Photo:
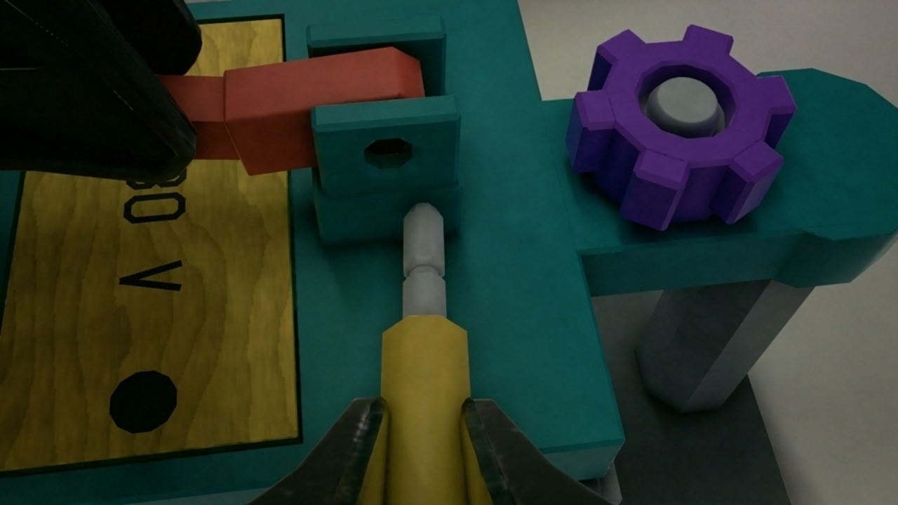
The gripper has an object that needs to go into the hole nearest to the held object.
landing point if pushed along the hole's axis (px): (421, 196)
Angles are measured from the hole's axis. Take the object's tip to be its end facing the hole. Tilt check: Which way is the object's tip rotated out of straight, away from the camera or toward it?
The tip is rotated 13° away from the camera.
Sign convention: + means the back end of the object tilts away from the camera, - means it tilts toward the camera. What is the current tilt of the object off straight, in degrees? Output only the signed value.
-13
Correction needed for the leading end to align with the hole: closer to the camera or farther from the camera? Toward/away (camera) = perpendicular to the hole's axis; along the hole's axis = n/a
closer
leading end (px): (423, 210)
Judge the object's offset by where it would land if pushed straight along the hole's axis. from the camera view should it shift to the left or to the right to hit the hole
to the left
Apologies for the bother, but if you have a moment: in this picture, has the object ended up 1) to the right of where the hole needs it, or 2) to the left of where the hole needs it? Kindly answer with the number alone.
1
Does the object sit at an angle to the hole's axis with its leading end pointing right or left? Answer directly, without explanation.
right
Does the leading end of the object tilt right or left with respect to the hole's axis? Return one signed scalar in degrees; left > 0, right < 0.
-4
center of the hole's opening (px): (389, 158)
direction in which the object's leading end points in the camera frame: [-0.03, -0.72, 0.69]
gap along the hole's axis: 3.7 mm
